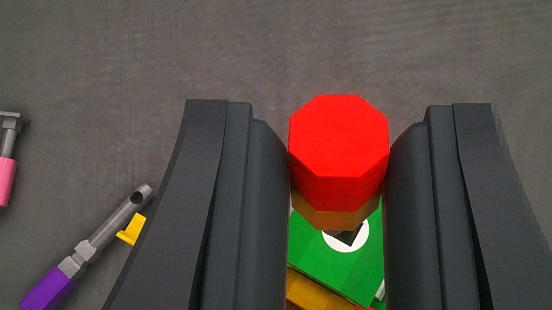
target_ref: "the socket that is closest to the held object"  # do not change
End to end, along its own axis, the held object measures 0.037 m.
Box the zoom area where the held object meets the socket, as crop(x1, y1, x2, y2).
crop(220, 120, 390, 290)
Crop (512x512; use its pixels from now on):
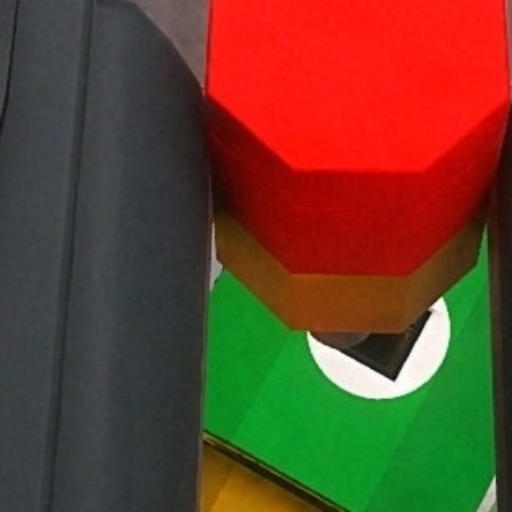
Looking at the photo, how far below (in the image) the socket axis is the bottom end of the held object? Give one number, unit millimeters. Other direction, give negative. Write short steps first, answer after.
Leading end at x=338, y=327, socket at x=378, y=327
Gap along the axis ≈ 37.3 mm
Pushed straight in, it lands at x=332, y=378
Its miss has a component of 50.7 px down in the image
Scale that way ≈ 10.98 px/mm
Offset = 50.7 / 10.98 = 4.6 mm
Final answer: 4.6
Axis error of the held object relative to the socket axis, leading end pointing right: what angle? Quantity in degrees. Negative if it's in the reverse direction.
-1
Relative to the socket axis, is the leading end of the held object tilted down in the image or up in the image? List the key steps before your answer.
Leading end at x=338, y=327
30 mm back along its center line: x=352, y=108
If it were straight, that would be at x=346, y=258
The difference has a component of 154.6 px up in the image
At about 17.6 px/mm, that's 154.6 / 17.6 = 8.8 mm
Its back end leans asin(8.8 / 30) = 17° that way, so its leading end points down in the image
Final answer: down
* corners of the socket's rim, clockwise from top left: x=364, y=277, x=428, y=313, x=393, y=377, x=328, y=341
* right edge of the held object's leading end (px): x=371, y=327
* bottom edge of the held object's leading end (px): x=339, y=357
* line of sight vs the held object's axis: 24°
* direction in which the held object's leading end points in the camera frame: [0.05, 0.52, 0.85]
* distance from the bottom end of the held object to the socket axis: 6.3 mm
